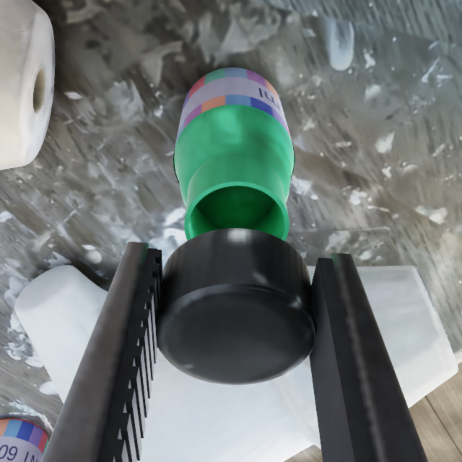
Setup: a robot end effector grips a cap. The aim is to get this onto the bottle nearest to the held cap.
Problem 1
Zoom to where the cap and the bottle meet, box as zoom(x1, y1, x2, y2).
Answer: zoom(90, 130, 360, 400)
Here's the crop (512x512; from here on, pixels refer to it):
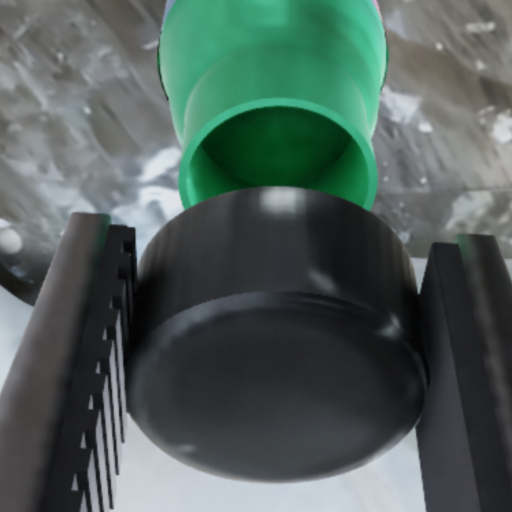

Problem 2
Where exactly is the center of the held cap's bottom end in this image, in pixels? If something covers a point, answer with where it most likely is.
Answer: (275,291)

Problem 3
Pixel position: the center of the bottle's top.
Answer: (278,185)

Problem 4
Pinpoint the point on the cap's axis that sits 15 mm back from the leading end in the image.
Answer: (276,386)

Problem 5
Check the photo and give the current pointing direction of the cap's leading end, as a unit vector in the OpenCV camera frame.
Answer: [0.00, -0.65, 0.76]

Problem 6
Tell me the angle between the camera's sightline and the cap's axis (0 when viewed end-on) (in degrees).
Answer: 47°

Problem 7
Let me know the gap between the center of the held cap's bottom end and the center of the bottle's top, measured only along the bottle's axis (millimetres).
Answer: 17.2 mm

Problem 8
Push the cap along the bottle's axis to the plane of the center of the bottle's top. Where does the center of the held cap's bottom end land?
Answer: (272,212)

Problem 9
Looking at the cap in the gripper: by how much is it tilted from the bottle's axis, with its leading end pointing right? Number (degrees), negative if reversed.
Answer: 1

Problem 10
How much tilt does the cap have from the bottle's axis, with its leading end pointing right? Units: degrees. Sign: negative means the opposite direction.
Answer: 1

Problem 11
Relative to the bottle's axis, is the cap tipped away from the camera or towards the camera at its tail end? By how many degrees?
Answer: Away, 5°

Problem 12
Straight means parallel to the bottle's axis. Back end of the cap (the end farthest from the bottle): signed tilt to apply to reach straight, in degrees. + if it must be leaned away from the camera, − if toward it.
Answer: -5°

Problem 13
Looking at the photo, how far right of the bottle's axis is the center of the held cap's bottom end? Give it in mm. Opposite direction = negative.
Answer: -0.9

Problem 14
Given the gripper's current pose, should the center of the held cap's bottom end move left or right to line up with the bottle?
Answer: Right

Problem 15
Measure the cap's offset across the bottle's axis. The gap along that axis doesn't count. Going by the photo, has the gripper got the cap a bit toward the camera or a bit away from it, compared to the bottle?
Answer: A bit away from the camera, 4.6 mm.
